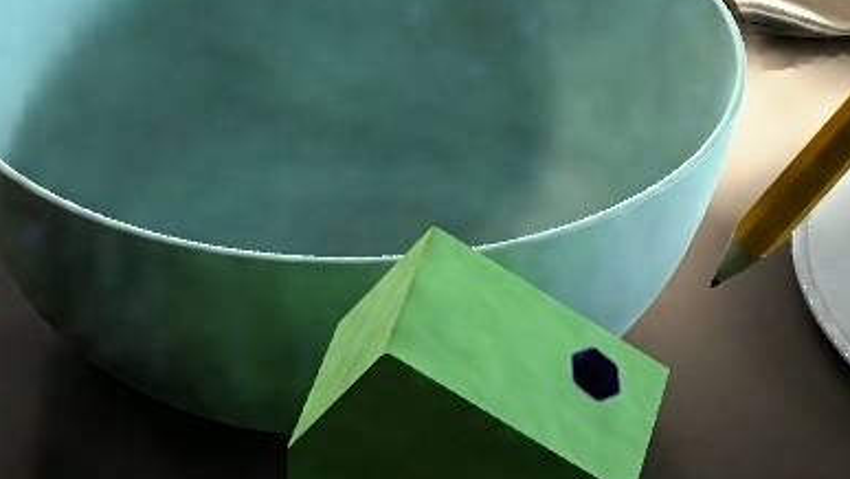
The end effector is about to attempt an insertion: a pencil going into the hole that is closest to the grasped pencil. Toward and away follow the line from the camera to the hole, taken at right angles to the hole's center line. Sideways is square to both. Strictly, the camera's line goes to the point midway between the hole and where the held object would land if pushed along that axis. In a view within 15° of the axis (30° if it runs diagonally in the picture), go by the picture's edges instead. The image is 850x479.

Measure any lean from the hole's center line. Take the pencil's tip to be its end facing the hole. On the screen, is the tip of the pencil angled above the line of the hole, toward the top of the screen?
No
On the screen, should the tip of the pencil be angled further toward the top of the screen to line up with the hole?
Yes
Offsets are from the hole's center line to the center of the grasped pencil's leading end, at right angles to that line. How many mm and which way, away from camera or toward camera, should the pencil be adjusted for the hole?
8 mm toward the camera.
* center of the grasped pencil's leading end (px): (711, 286)
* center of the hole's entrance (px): (595, 374)
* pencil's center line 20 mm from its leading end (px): (773, 217)
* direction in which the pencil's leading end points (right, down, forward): [-0.43, 0.59, 0.69]
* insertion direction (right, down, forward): [-0.48, 0.52, 0.71]
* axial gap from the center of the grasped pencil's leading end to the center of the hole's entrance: 26 mm
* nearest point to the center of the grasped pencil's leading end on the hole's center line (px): (679, 301)
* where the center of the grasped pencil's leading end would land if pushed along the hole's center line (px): (627, 359)
